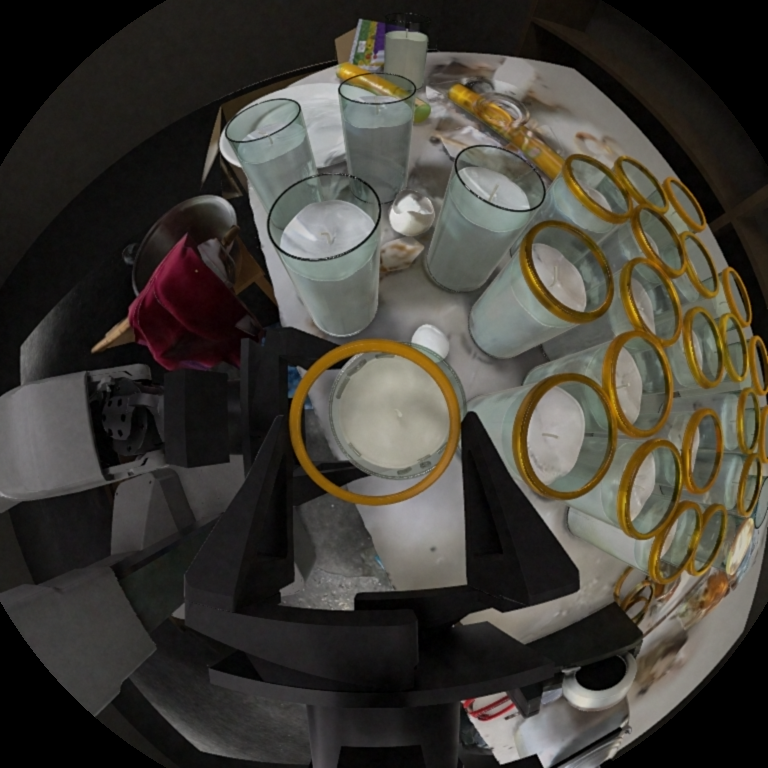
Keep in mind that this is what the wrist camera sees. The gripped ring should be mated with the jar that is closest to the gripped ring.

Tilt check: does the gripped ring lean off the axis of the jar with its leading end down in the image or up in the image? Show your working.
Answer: Leading end at [375, 424]
10 mm back along its center line: [375, 430]
If it were straight, that would be at [374, 424]
The difference has a component of 5.4 px down in the image
At about 2.39 px/mm, that's 5.4 / 2.39 = 2.3 mm
Its back end leans asin(2.3 / 10) = 13° that way, so its leading end points up in the image
Answer: Up
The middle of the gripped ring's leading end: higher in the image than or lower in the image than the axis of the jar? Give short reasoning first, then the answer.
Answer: Leading end at [375, 424], jar at [398, 410]
Gap along the axis ≈ 11.7 mm
Pushed straight on, it lands at [375, 423]
Its miss has a component of 13.3 px down in the image
Scale that way ≈ 2.05 px/mm
Offset = 13.3 / 2.05 = 6.5 mm
Answer: Lower
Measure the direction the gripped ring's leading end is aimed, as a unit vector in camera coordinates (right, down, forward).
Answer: [-0.03, -0.12, 0.99]
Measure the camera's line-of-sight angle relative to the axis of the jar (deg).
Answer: 3 degrees
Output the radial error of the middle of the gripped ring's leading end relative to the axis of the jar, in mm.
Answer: 13.0 mm
